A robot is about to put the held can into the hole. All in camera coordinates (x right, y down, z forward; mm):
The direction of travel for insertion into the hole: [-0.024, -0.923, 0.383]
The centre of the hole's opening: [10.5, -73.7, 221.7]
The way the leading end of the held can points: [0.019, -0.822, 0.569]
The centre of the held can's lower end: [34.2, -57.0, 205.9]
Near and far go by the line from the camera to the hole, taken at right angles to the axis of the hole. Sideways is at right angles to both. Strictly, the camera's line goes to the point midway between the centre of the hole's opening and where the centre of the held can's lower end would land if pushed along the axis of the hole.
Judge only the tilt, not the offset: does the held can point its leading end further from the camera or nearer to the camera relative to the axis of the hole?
Further
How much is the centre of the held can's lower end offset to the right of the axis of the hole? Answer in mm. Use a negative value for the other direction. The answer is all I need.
24.1
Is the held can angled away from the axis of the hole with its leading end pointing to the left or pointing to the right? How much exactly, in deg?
1° right
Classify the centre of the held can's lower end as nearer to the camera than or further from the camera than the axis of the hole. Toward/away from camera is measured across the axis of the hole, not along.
Nearer
